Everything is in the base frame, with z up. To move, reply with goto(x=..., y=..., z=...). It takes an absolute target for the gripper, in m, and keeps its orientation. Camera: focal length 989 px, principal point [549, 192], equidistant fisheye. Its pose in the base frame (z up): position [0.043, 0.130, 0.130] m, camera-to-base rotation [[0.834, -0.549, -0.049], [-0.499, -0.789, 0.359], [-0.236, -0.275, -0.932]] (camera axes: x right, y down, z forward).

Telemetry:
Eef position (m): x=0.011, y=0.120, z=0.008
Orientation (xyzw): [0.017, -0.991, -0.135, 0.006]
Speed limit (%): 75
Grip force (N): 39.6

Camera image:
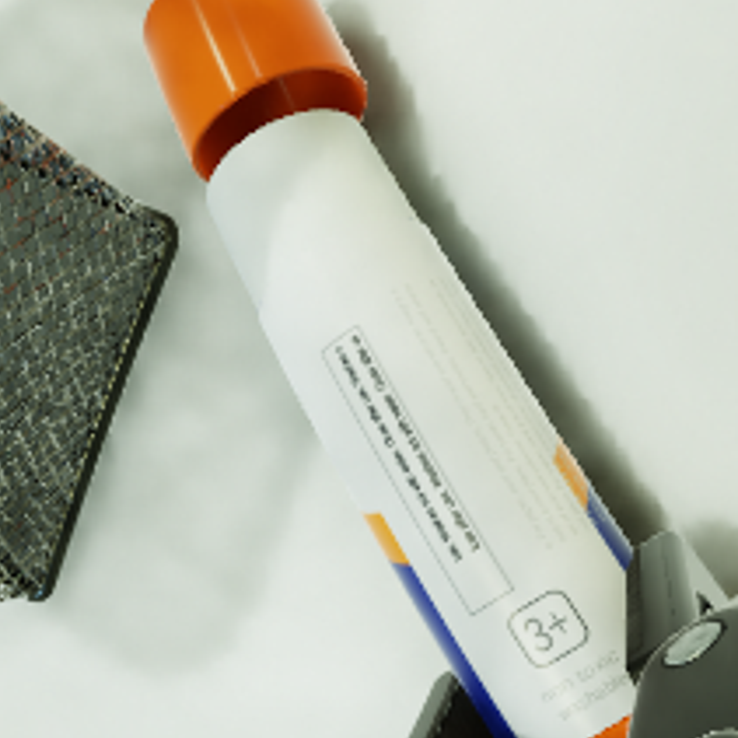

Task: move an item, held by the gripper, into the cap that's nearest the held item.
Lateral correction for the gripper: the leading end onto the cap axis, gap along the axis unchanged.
goto(x=0.013, y=0.120, z=0.010)

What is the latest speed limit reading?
75%
